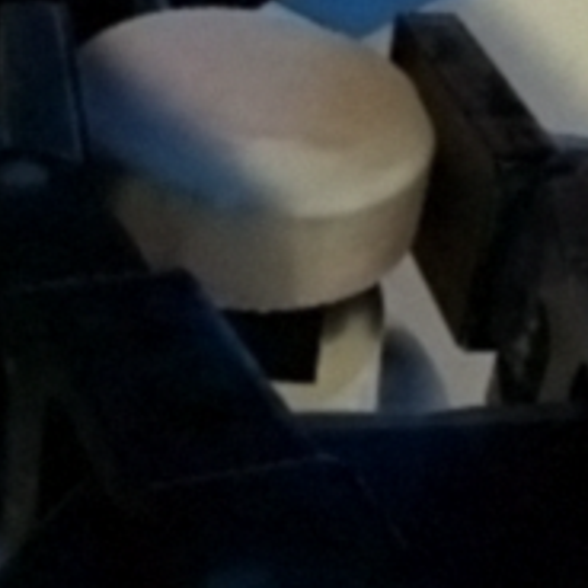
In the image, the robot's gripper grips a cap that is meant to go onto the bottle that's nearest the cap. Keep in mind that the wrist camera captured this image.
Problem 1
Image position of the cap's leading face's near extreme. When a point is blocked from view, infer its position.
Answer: (242, 313)

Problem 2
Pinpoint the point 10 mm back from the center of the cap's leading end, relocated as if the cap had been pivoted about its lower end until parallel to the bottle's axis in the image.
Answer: (232, 124)

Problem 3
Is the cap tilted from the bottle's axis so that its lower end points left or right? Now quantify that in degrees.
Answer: Left, 9 degrees

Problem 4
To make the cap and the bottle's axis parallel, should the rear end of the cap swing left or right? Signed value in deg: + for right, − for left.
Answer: -9

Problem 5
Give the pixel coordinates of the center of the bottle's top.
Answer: (232, 306)

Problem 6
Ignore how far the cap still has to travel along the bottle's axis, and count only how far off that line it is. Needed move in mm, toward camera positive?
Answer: 1.6 mm

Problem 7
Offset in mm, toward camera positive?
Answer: -1.6 mm

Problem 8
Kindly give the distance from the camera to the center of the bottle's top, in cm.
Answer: 17.7 cm

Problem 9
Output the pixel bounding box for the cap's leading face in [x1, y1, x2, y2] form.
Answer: [50, 94, 416, 314]

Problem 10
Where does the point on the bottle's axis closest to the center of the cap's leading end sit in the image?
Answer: (230, 204)

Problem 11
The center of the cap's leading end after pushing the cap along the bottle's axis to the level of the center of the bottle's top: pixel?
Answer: (236, 295)

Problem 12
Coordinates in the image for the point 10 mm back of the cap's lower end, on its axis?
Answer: (247, 115)

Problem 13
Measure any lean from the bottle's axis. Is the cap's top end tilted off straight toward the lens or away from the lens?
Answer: Away from the lens, 9 degrees.

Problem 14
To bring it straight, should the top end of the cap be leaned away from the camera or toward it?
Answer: Lean it 9 degrees toward the camera.

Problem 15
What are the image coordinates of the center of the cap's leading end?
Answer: (234, 193)

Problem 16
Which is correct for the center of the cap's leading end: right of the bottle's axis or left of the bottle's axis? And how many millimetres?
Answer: Right, 0.5 mm

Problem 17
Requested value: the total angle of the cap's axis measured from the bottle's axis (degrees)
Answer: 13 degrees
